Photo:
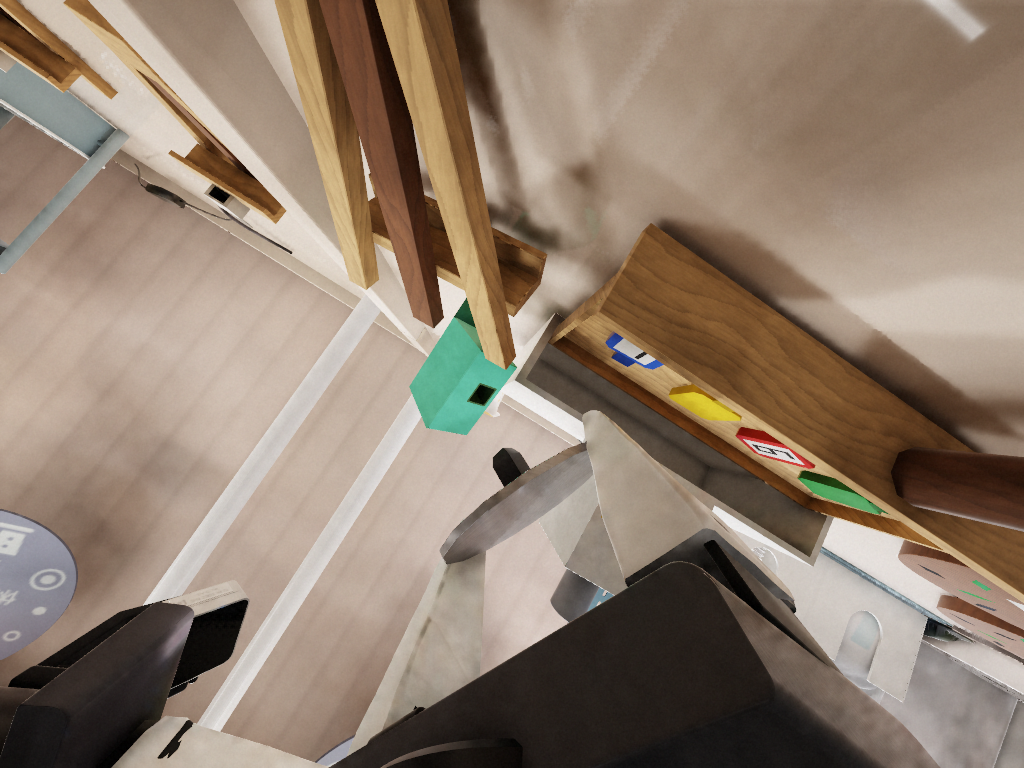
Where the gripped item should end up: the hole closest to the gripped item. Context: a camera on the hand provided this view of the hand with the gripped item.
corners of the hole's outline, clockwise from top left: (480, 384), (495, 389), (483, 404), (468, 400)
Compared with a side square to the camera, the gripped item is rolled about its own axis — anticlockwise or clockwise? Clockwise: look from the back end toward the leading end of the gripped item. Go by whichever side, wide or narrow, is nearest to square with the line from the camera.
anticlockwise
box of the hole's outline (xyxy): [468, 384, 495, 404]
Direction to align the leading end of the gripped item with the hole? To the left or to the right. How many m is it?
right, 0.007 m
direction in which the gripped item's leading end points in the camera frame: [-0.51, -0.70, 0.50]
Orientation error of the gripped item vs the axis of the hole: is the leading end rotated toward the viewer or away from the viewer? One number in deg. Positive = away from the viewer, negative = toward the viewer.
-12
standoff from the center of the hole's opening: 0.035 m
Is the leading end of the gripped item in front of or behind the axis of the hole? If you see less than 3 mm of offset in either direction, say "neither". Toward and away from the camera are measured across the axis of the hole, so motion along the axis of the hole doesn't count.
neither
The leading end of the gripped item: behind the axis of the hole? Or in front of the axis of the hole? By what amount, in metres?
0.000 m
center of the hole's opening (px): (482, 395)
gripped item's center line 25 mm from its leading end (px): (533, 503)
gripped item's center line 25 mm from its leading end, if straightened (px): (531, 500)
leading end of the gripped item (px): (502, 452)
